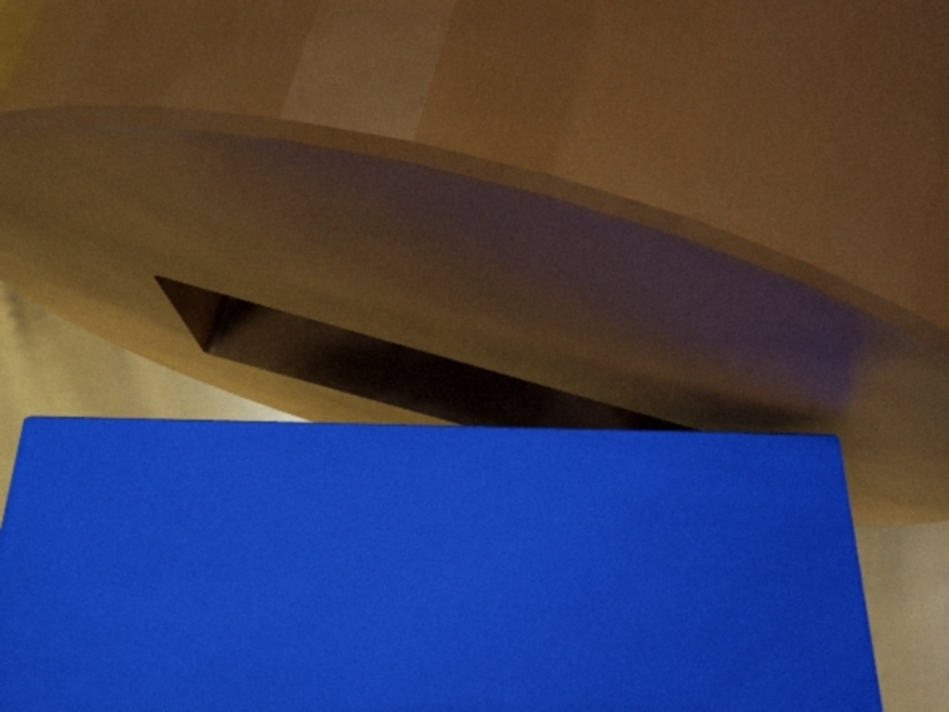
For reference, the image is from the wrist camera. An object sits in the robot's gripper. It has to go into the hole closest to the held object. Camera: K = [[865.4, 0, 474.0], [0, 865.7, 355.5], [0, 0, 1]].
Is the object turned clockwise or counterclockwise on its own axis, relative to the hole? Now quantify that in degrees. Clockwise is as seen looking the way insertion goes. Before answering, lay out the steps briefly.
Across its leading end, its midline runs from (91, 468) to (769, 481)
Matched to the hole, that would run from (80, 458) to (754, 490)
So it's rolled about 6° counterclockwise
Answer: 6 degrees counterclockwise
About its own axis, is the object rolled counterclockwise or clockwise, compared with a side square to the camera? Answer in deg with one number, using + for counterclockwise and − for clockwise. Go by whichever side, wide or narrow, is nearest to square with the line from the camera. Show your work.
Across its leading end, its midline runs from (91, 468) to (769, 481)
Square to the camera, that would run from (93, 469) to (771, 480)
So it's rolled about 1° clockwise
Answer: -1
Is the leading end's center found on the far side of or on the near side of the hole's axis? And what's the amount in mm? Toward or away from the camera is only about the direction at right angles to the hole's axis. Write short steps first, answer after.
Leading end at (437, 475), hole at (464, 399)
Gap along the axis ≈ 10.5 mm
Pushed straight in, it lands at (465, 369)
Its miss has a component of 28.9 px to the near side
Scale that way ≈ 2.11 px/mm
Offset = 28.9 / 2.11 = 13.7 mm
Answer: 13.7 mm to the near side
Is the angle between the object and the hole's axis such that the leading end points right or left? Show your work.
Leading end at (437, 475)
10 mm back along its center line: (435, 584)
If it were straight, that would be at (409, 582)
The difference has a component of 25.5 px right
At about 11.13 px/mm, that's 25.5 / 11.13 = 2.3 mm
Its rear end leans asin(2.3 / 10) = 13° that way, so its leading end points left
Answer: left
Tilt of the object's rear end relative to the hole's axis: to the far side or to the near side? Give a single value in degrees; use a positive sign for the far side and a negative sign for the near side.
-8
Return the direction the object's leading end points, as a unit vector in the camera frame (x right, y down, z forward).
[0.00, -0.93, 0.38]
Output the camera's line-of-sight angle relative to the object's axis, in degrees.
76
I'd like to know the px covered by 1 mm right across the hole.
8.9
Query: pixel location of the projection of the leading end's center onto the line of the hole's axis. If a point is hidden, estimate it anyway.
(440, 490)
